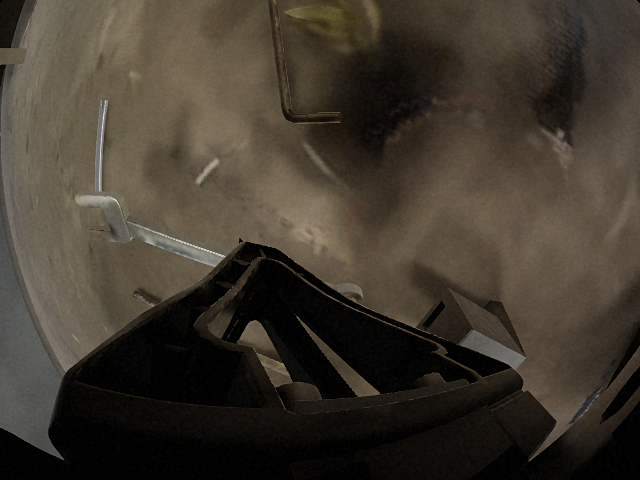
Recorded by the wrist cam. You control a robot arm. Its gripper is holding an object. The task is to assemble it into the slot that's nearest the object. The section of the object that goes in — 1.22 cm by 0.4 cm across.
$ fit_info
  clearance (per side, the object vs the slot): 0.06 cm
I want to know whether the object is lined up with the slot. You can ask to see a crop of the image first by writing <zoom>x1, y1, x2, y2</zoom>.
<zoom>320, 280, 450, 410</zoom>
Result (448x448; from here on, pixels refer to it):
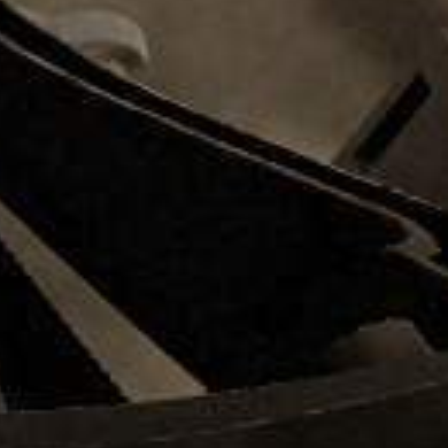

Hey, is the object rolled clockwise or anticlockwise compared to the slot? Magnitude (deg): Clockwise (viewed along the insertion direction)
15.5° clockwise

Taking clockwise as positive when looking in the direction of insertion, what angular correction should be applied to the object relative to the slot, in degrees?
-15.5°

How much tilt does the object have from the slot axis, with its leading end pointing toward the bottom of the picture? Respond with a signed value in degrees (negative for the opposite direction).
-10.2

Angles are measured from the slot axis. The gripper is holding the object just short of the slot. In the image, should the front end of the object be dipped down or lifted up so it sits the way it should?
down

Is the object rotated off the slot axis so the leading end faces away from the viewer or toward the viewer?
away

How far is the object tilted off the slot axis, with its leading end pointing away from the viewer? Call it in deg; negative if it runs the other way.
13.8
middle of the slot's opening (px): (391, 124)
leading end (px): (139, 77)
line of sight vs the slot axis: 59.8°
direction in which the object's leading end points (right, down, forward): [0.91, 0.32, 0.28]
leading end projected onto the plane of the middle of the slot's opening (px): (354, 185)
